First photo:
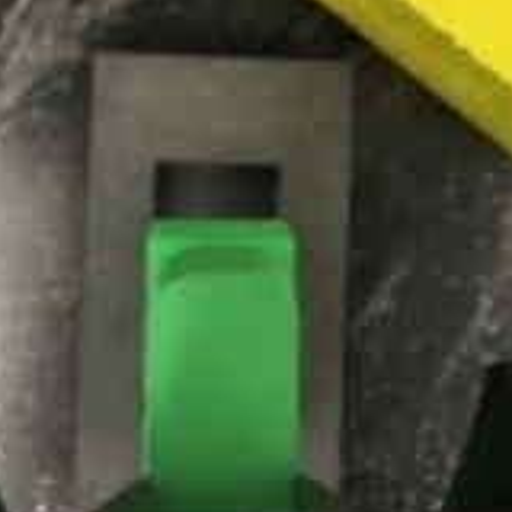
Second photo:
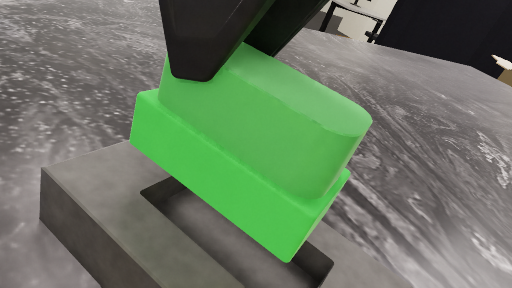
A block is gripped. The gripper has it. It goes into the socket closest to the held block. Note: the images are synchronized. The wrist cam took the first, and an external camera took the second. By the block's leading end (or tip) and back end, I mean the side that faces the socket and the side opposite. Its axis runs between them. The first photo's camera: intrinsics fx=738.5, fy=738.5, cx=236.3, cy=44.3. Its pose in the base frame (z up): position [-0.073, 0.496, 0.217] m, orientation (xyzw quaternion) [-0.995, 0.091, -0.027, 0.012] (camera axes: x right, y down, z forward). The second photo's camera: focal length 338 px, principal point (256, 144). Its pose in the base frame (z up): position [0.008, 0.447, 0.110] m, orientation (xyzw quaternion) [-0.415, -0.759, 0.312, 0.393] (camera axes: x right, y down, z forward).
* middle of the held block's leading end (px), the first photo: (218, 354)
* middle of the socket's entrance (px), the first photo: (212, 290)
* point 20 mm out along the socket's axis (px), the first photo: (214, 316)
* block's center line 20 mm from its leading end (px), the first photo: (220, 392)
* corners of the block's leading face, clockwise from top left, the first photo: (153, 219), (285, 219), (283, 489), (149, 492)
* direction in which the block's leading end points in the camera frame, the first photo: [-0.05, 0.03, 1.00]
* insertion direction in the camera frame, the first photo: [-0.05, 0.03, 1.00]
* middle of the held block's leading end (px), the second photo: (229, 177)
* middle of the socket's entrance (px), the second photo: (238, 228)
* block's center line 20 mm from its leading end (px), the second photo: (249, 128)
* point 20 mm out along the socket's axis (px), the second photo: (258, 185)
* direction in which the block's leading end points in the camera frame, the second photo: [-0.34, 0.80, 0.49]
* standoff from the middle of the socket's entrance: 16.5 mm
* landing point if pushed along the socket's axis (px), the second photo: (215, 212)
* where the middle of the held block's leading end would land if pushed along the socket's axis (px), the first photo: (216, 329)
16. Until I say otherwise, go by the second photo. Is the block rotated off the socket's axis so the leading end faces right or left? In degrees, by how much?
0.1° right
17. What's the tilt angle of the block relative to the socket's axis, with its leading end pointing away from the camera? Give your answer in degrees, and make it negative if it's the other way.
-0.2
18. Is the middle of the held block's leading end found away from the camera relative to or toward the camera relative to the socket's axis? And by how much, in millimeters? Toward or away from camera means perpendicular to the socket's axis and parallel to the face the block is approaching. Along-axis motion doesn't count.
2.5 mm away
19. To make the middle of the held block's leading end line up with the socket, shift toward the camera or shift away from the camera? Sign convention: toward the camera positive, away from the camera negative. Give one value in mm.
2.5
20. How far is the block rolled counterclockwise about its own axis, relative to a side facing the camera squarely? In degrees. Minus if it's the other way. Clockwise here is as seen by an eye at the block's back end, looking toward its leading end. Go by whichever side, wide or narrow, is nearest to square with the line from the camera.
-23.3
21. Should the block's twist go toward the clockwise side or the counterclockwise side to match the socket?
clockwise
